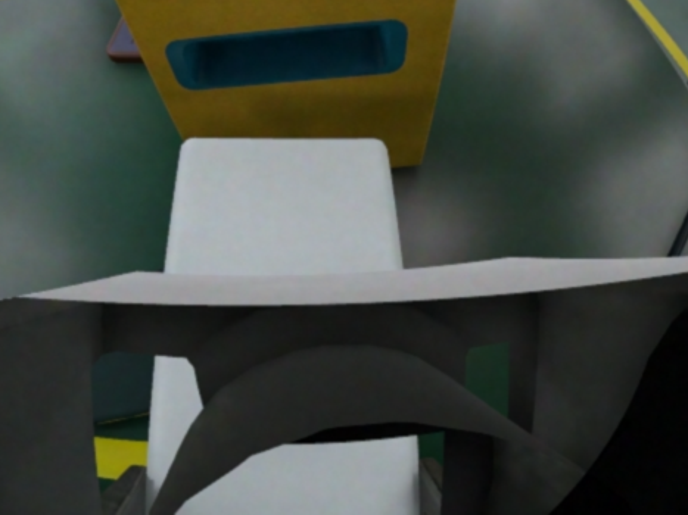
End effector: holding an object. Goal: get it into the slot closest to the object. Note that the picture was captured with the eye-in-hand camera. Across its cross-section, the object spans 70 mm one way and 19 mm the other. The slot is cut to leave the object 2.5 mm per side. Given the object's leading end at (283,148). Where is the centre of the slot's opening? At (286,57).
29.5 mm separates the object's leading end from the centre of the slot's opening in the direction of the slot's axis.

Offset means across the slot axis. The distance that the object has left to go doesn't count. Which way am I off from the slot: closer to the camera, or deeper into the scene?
Deeper into the scene.
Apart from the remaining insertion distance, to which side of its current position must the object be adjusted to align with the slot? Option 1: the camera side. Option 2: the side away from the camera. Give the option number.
1
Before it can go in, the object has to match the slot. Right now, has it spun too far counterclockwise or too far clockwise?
clockwise
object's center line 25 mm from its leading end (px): (283,213)
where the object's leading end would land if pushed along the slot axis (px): (282,84)
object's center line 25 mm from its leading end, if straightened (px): (284,214)
